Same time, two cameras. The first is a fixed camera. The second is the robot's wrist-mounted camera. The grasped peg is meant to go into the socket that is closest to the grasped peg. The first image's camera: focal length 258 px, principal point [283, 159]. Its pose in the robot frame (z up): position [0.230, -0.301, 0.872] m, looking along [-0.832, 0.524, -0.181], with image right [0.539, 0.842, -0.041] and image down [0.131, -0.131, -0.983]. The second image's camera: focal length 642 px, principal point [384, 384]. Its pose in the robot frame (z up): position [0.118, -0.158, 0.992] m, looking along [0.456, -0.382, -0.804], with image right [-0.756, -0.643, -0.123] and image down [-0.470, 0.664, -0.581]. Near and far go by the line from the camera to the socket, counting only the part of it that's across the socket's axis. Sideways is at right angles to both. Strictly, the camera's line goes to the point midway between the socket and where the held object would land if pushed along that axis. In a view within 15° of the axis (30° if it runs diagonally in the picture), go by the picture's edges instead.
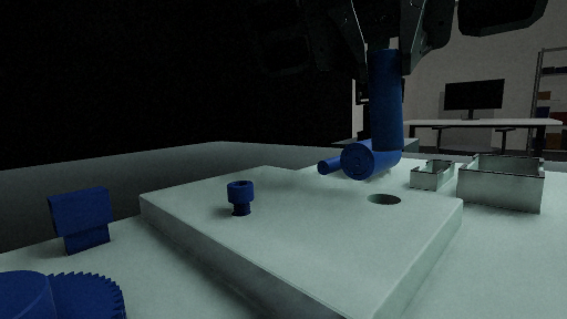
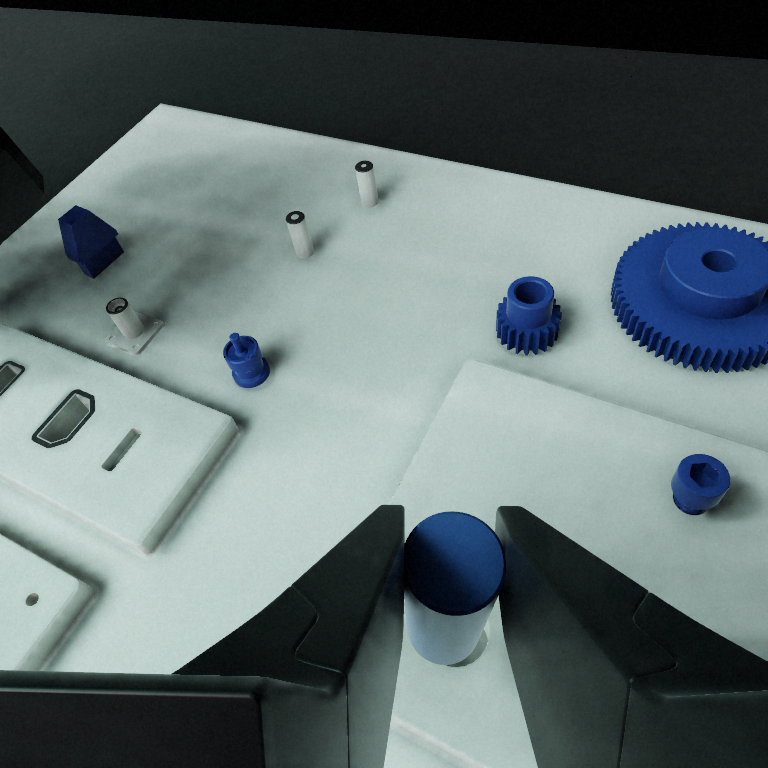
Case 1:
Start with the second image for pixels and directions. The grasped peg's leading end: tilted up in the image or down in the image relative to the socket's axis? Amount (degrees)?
up, 4°

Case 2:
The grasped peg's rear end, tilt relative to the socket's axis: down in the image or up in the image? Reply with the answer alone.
down

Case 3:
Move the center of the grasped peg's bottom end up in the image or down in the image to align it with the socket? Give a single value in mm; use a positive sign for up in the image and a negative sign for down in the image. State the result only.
5

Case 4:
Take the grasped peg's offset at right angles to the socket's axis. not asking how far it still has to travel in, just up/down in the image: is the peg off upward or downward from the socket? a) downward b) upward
a

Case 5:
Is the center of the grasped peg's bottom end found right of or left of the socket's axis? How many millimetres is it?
left, 2 mm

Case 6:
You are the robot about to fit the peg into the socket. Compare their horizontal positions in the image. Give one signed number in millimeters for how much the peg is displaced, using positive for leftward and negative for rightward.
+2 mm

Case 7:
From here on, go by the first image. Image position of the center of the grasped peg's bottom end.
[387, 150]

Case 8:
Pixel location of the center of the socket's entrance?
[383, 198]

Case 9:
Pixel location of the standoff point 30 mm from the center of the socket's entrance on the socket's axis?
[384, 141]

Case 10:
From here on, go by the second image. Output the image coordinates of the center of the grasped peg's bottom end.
[443, 625]

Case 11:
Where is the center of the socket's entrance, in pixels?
[455, 630]

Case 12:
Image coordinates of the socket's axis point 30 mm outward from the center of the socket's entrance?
[450, 592]

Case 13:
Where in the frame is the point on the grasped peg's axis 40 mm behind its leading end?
[451, 576]

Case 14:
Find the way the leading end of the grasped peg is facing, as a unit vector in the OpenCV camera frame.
[0.05, 0.52, 0.85]

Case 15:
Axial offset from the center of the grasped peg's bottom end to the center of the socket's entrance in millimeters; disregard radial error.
25 mm

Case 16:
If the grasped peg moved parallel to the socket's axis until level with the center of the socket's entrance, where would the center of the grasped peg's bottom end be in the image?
[448, 653]

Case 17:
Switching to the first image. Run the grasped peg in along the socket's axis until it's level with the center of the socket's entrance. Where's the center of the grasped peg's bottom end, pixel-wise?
[386, 195]
